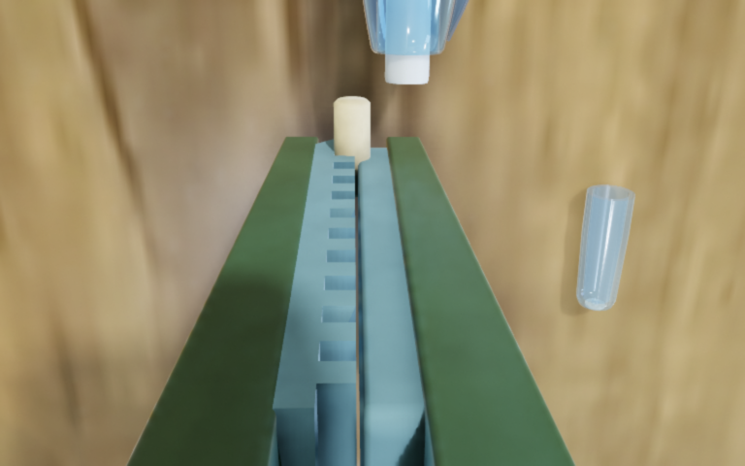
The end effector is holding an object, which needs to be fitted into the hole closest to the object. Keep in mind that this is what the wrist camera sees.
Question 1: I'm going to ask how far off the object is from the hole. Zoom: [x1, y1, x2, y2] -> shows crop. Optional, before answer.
[220, 10, 490, 280]
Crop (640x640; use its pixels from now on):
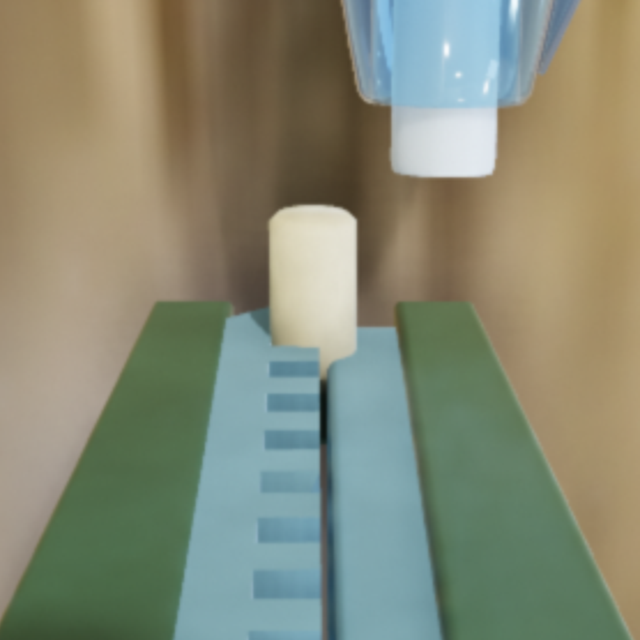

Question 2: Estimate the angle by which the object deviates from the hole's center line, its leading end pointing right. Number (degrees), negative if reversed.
0.0

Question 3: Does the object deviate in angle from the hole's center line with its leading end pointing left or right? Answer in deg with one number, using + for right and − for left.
0.0

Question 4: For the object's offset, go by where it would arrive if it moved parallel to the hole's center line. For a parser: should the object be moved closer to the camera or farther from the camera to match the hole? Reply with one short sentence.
It should be moved farther from the camera.

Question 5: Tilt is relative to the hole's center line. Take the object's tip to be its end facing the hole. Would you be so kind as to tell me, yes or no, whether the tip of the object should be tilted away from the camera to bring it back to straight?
Yes

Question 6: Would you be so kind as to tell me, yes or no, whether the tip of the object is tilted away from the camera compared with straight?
No

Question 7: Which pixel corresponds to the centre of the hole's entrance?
[442, 171]

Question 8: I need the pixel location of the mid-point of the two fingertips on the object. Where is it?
[314, 555]

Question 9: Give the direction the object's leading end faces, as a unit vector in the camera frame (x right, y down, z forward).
[0.00, -0.91, -0.41]

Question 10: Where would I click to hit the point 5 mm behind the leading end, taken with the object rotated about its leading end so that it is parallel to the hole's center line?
[312, 335]

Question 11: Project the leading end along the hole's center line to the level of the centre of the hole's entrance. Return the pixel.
[312, 175]
